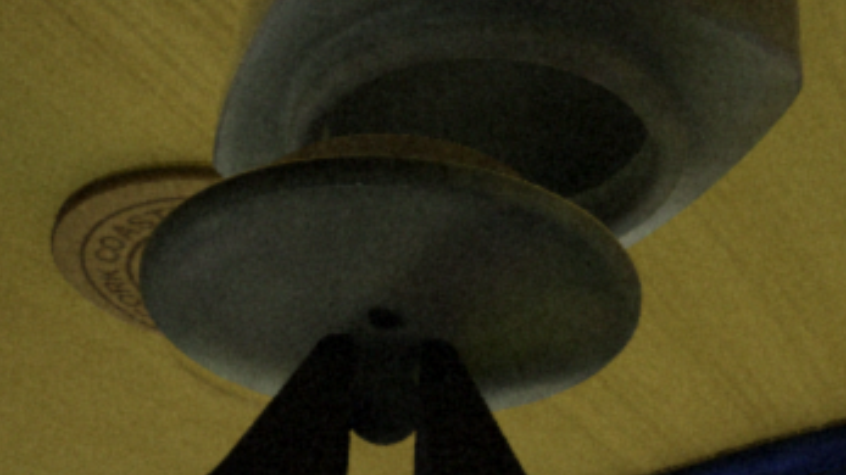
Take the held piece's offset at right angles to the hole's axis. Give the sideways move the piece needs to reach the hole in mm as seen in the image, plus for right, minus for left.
+10.2 mm
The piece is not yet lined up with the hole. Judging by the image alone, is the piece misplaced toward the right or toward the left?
Toward the left
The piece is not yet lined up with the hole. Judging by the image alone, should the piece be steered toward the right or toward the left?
Toward the right
